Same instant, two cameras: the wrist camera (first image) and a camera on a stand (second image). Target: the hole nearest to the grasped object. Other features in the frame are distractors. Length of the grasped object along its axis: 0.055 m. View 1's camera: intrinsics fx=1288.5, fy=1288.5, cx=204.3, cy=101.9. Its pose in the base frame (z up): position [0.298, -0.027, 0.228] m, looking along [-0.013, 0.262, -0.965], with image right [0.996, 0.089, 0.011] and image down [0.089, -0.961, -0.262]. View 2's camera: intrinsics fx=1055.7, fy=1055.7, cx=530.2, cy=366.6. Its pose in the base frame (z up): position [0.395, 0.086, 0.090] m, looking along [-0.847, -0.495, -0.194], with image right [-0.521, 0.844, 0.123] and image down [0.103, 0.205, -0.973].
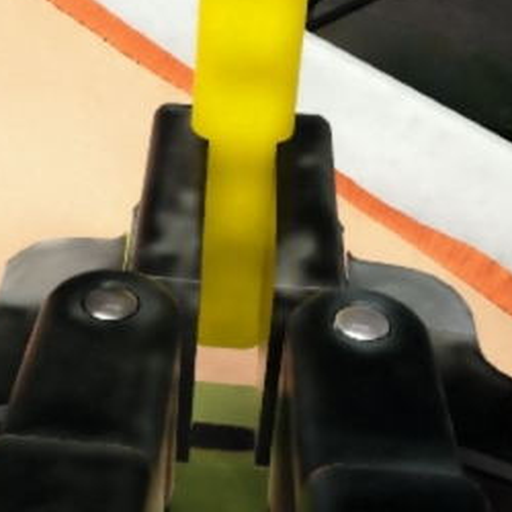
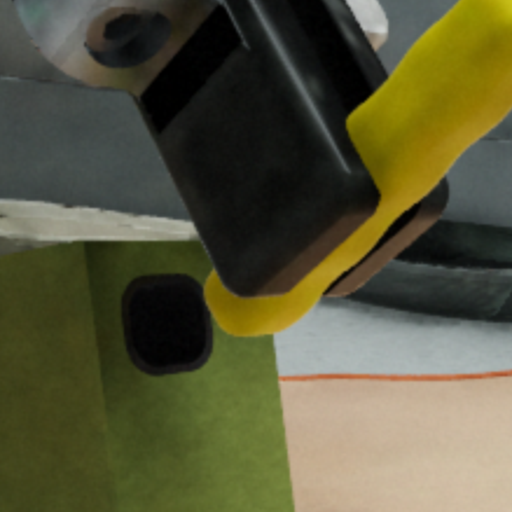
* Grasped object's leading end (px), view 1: (224, 334)
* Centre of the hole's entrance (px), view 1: (214, 436)
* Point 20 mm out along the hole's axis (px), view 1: (228, 276)
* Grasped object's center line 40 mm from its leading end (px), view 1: (248, 53)
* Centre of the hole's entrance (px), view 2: (169, 324)
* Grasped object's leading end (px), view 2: (235, 316)
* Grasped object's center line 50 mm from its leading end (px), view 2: (501, 36)
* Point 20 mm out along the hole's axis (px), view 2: (277, 310)
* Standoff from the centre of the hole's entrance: 1.3 cm
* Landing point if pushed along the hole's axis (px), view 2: (168, 324)
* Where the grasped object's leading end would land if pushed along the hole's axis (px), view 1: (215, 436)
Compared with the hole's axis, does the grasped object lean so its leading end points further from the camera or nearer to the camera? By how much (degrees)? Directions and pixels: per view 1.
Further, 30.3 degrees
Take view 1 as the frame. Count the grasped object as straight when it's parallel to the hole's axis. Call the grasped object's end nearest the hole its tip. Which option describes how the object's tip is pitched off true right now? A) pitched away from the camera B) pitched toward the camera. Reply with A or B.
A
